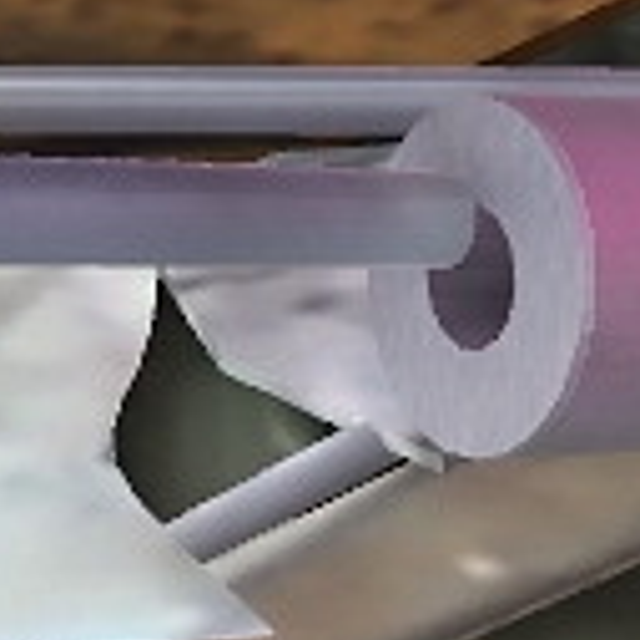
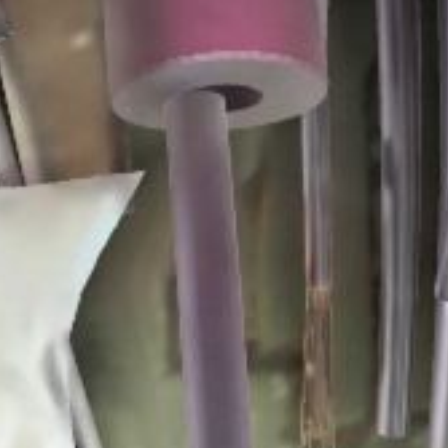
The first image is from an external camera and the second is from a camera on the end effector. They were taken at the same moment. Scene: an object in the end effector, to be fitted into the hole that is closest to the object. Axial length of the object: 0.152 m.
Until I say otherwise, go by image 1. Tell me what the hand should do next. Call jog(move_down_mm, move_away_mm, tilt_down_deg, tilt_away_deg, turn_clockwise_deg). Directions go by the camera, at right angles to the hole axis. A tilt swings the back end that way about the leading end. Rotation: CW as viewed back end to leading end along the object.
jog(2.8, -0.8, 1, 1, 0)
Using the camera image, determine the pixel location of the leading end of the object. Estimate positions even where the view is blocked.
(446, 219)
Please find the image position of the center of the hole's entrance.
(470, 277)
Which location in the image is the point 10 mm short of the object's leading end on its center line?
(277, 217)
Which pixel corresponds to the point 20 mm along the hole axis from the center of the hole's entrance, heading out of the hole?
(116, 284)
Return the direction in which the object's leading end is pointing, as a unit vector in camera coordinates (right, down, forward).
[0.79, -0.02, 0.61]
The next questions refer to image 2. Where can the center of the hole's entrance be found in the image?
(219, 99)
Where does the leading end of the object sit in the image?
(194, 101)
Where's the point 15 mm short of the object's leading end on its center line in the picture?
(209, 277)
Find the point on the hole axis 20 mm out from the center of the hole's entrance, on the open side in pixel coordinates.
(239, 329)
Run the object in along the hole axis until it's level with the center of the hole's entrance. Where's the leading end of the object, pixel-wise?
(193, 92)
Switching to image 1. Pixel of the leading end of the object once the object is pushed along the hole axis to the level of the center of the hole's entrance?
(459, 219)
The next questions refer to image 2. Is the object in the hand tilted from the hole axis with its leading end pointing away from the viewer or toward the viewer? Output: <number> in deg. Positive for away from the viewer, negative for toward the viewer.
1
